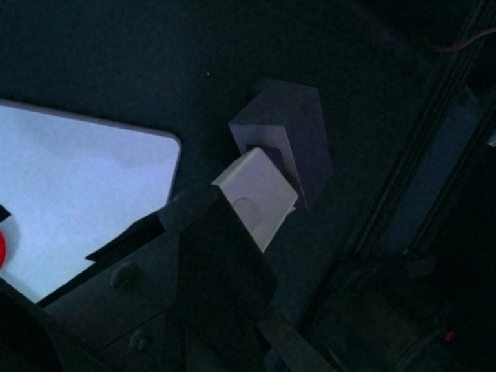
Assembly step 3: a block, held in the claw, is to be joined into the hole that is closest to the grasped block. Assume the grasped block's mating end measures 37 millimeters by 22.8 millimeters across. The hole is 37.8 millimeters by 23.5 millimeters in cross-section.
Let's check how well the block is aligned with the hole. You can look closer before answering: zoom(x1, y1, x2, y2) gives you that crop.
zoom(200, 110, 310, 220)
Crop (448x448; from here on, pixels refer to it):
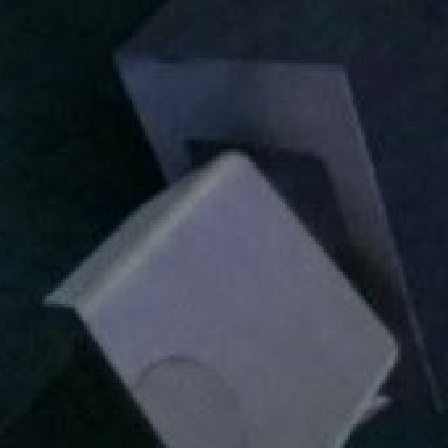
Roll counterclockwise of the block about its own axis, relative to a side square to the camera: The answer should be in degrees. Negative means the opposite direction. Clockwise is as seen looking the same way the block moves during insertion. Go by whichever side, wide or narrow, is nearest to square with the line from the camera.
-17
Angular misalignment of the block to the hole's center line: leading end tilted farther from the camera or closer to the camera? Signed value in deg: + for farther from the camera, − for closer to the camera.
8
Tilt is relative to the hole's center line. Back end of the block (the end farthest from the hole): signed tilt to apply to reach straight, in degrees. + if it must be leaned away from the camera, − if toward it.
8°
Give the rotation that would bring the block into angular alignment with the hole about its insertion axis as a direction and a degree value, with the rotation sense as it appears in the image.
clockwise 29 deg
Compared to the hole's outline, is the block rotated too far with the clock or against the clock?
against
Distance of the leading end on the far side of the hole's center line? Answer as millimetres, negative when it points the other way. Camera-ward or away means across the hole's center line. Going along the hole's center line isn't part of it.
-0.3
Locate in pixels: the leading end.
(275, 271)
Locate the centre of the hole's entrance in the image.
(287, 252)
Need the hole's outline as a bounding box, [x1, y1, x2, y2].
[180, 137, 389, 361]
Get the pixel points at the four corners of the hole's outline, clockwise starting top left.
(180, 137), (322, 153), (389, 361), (260, 329)
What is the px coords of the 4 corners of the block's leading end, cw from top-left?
(151, 201), (246, 140), (408, 346), (300, 382)
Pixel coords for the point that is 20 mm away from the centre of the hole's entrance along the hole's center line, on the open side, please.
(209, 348)
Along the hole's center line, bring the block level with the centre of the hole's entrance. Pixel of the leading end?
(290, 252)
